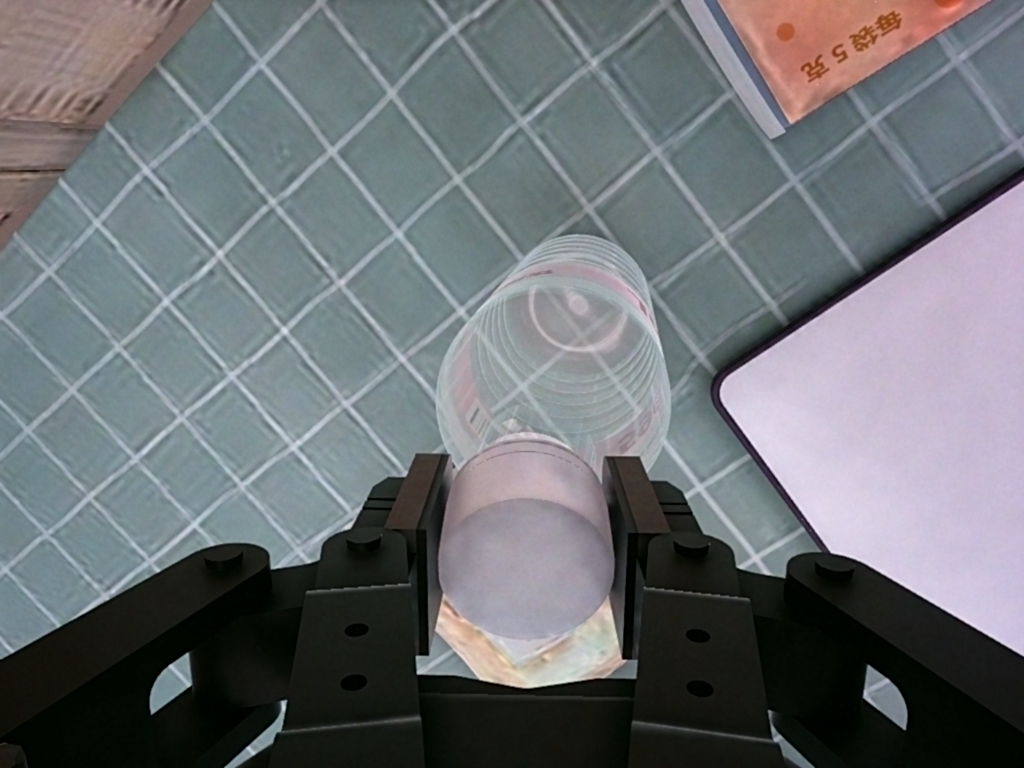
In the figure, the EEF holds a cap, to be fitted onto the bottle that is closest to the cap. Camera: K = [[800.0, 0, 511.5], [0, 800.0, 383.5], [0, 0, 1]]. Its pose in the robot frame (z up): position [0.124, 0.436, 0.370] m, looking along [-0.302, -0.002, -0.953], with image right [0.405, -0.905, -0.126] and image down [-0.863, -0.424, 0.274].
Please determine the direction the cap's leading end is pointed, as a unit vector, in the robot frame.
[0.08, 0.15, -0.99]
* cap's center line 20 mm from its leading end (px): [525, 570]
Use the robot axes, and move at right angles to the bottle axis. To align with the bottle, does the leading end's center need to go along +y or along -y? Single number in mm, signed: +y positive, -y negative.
0.3
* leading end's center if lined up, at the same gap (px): [524, 506]
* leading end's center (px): [526, 506]
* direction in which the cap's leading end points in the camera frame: [0.02, -0.41, 0.91]
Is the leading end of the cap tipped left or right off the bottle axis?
left
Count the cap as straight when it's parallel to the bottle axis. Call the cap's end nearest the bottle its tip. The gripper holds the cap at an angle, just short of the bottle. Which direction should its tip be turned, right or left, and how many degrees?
Right, 7.5 degrees
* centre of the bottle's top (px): [528, 492]
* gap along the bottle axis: 6.9 mm
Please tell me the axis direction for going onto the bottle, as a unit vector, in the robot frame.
[0.00, 0.00, -1.00]
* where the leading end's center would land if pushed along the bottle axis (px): [530, 492]
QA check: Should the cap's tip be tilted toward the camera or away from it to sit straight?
The tip should be tilted 6.4° away from the camera.
